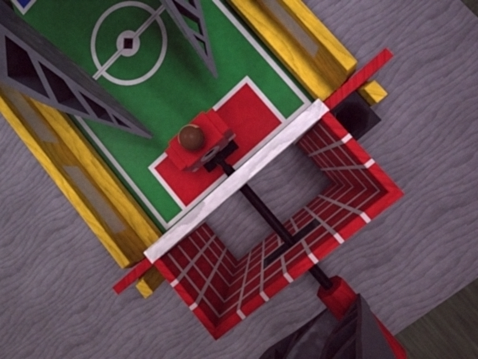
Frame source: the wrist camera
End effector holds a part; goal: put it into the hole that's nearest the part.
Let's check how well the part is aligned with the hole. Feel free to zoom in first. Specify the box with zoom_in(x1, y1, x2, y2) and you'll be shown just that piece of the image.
zoom_in(160, 120, 260, 220)
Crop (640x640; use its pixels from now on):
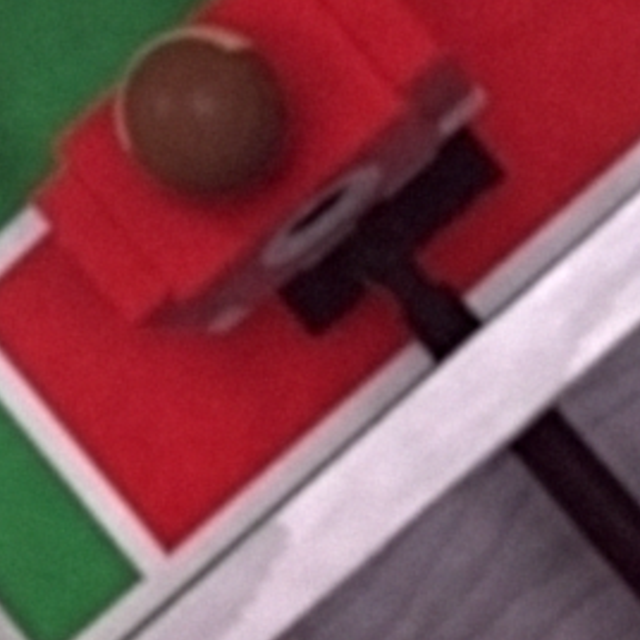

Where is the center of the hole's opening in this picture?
(321, 216)

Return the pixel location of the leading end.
(359, 227)

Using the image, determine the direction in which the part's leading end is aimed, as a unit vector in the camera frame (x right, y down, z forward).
[-0.65, -0.75, 0.13]

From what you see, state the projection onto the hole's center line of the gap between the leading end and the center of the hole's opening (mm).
2 mm

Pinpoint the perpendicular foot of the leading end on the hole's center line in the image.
(339, 237)

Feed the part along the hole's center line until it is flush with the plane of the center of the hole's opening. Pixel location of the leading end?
(342, 206)

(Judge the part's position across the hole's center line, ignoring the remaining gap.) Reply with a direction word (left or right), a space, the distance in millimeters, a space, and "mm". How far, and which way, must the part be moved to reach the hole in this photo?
left 2 mm

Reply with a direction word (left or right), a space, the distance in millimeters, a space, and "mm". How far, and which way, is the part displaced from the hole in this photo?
right 2 mm

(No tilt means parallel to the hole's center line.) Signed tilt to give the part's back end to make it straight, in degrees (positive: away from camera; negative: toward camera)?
+4°

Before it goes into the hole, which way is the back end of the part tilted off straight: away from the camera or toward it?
The back end is tilted 4° toward the camera.
